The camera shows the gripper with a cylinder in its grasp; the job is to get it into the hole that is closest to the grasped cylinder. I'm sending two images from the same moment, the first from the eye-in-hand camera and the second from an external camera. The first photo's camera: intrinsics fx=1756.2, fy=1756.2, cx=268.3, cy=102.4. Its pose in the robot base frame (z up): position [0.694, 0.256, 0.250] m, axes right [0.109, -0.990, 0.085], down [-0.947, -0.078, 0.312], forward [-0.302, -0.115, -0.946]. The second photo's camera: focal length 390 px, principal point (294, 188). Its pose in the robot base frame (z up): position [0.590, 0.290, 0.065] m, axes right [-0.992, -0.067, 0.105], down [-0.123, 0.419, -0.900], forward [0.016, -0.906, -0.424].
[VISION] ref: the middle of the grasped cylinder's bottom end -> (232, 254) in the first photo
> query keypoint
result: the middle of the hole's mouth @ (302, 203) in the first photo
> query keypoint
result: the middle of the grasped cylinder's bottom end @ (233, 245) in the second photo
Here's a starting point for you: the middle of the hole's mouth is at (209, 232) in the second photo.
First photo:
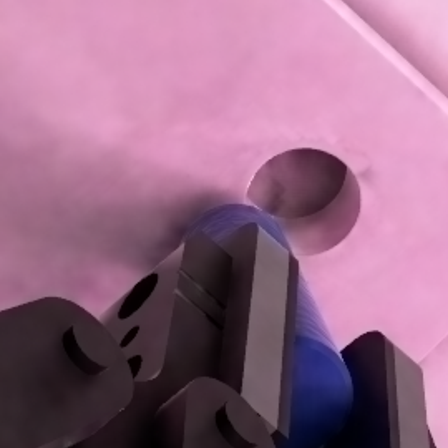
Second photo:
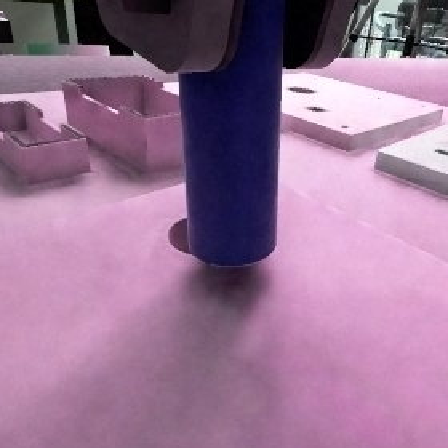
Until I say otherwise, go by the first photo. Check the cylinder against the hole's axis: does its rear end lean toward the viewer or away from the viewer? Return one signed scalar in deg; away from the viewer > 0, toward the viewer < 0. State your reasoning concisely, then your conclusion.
If it were straight, the cylinder would be seen about 23° from end-on
It's seen about 21° from end-on
Its rear end leans 23 - 21 = 2° toward the viewer, so its leading end points away from the viewer
So: -2

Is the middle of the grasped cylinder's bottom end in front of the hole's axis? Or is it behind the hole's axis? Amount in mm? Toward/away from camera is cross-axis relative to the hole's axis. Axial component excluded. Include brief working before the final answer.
The first photo: leading end at (232, 254), hole at (302, 203)
The second photo: leading end at (233, 245), hole at (209, 232)
Let g be the gap along the axis, d the offset away from the first photo's camera, and s the offset to the right in the first photo
s ≈ -11.2 mm
In the first photo it looks 4.2 mm out along the axis: 0.38 g + 0.92 d + 0.05 s = 4.2
In the second photo it looks -2.4 mm out along the axis: 0.85 g + 0.03 d + 0.53 s = -2.4
Solving: g = 4.0 mm, d = 3.5 mm
So: behind, 3.5 mm
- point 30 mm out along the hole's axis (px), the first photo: (328, 291)
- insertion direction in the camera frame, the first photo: [-0.09, -0.31, 0.95]
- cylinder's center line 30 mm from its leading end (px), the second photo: (231, 71)
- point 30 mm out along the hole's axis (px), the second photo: (211, 85)
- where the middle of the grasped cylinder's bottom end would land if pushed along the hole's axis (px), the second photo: (232, 264)
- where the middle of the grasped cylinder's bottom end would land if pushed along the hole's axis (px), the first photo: (230, 243)

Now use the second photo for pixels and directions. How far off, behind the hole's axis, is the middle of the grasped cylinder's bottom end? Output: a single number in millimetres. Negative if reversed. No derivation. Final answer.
-10.8

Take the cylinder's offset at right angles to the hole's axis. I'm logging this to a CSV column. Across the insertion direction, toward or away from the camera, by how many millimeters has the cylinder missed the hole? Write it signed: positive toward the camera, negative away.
10.8
